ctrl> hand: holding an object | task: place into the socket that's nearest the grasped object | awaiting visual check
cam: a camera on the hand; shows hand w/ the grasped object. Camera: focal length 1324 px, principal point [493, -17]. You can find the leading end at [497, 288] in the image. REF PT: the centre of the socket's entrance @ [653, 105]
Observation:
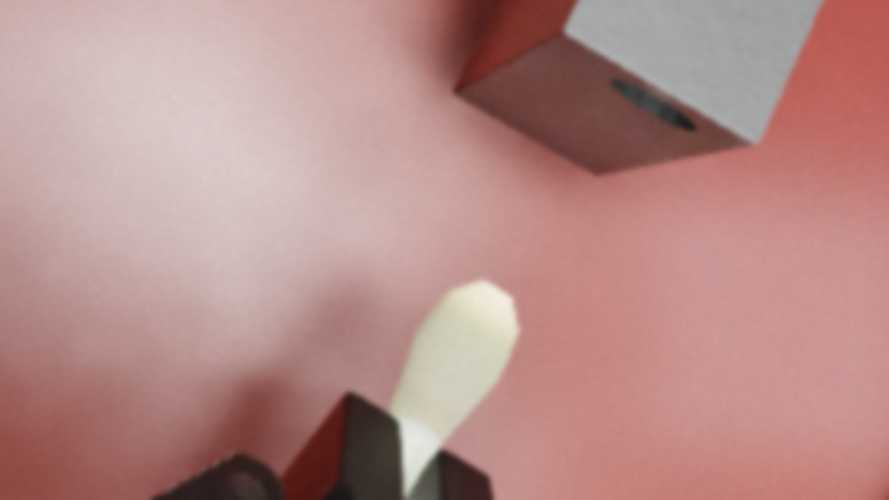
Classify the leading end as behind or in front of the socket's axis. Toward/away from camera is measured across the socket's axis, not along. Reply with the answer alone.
Behind

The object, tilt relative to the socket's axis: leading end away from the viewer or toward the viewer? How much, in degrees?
Toward, 6°

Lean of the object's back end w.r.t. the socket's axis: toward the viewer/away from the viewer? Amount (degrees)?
Away, 6°

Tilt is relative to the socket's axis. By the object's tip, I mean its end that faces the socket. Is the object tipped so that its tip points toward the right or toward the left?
Its tip points toward the right.

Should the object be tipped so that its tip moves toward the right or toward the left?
Its tip should move toward the left.
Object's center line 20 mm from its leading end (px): [405, 442]
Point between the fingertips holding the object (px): [373, 476]
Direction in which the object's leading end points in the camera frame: [0.52, -0.83, 0.18]
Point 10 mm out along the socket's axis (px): [617, 180]
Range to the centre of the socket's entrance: 15.9 cm
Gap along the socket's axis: 27 mm
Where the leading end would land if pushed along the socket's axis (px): [597, 88]
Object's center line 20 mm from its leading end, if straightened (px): [416, 451]
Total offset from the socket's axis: 8 mm
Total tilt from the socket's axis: 8°
